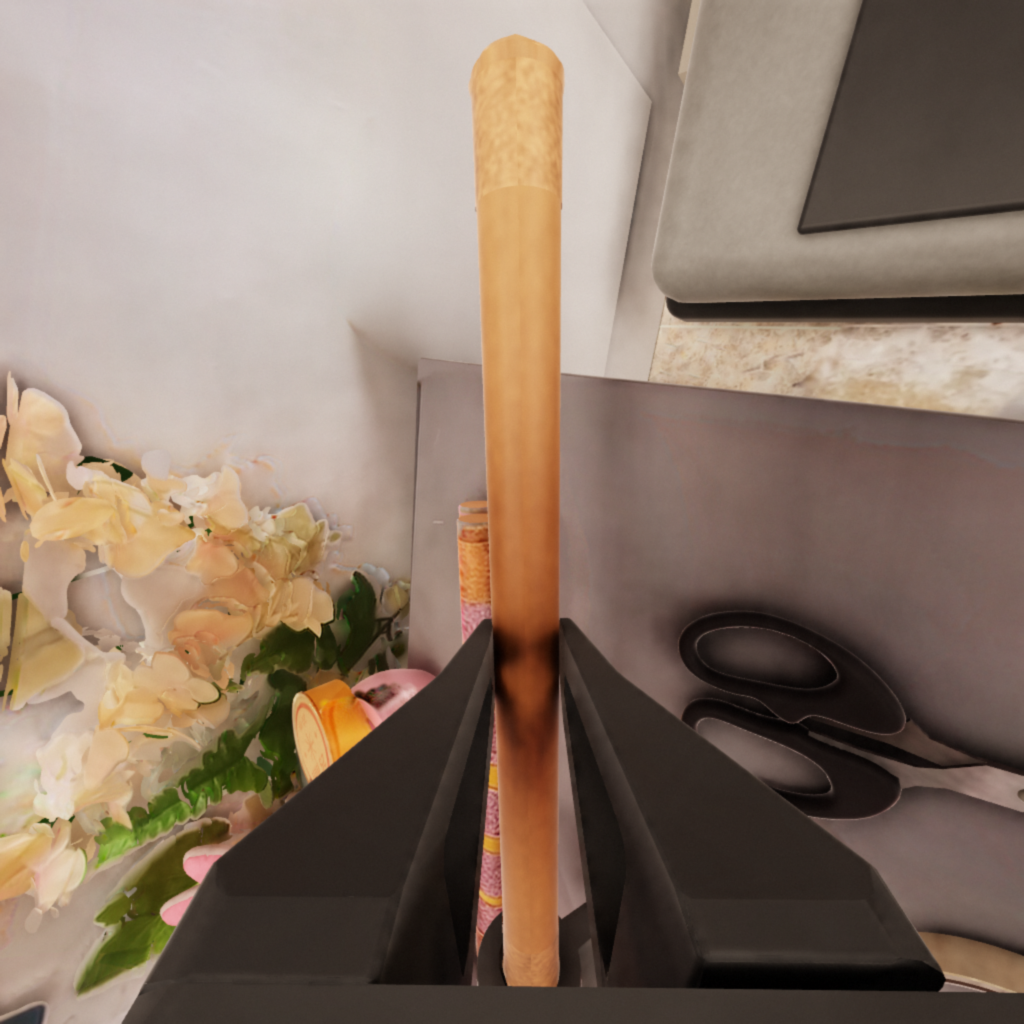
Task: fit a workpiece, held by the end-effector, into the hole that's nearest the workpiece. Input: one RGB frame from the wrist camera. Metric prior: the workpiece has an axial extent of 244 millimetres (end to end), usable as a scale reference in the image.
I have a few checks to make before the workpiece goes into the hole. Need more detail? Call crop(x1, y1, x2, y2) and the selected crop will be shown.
crop(330, 724, 630, 1024)
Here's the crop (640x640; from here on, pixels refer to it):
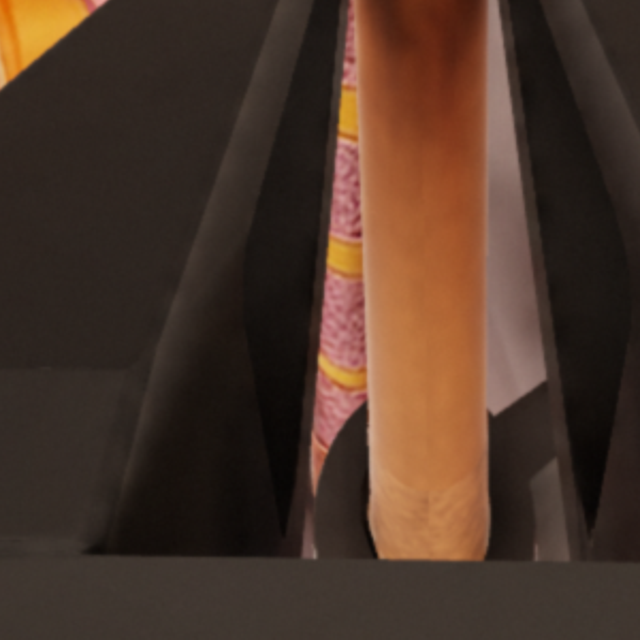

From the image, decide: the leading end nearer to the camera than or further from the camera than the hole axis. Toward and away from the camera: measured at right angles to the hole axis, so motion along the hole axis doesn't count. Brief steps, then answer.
Leading end at (429, 522), hole at (423, 507)
Gap along the axis ≈ 0.6 mm
Pushed straight in, it lands at (429, 525)
Its miss has a component of 17.7 px nearer to the camera
Scale that way ≈ 8.4 px/mm
Offset = 17.7 / 8.4 = 2.1 mm
So: nearer

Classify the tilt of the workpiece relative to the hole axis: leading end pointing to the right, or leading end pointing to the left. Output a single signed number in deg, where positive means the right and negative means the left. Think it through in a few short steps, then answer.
Leading end at (429, 522)
50 mm back along its center line: (424, 272)
If it were straight, that would be at (426, 267)
The difference has a component of 1.5 px to the left
At about 6.98 px/mm, that's 1.5 / 6.98 = 0.2 mm
Its tail end leans asin(0.2 / 50) = 0° that way
So: 0

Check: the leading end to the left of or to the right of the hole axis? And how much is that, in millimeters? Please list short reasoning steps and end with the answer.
Leading end at (429, 522), hole at (423, 507)
Gap along the axis ≈ 0.6 mm
Pushed straight in, it lands at (429, 525)
Its miss has a component of 5.1 px to the right
Scale that way ≈ 6.35 px/mm
Offset = 5.1 / 6.35 = 0.8 mm
So: 0.8 mm right

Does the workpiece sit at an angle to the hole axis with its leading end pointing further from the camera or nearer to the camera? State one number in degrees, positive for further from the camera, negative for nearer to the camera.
1

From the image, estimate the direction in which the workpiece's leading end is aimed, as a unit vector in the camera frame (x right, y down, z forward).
[0.02, 0.97, 0.23]

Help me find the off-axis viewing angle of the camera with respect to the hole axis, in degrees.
29

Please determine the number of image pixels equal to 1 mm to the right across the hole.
6.3
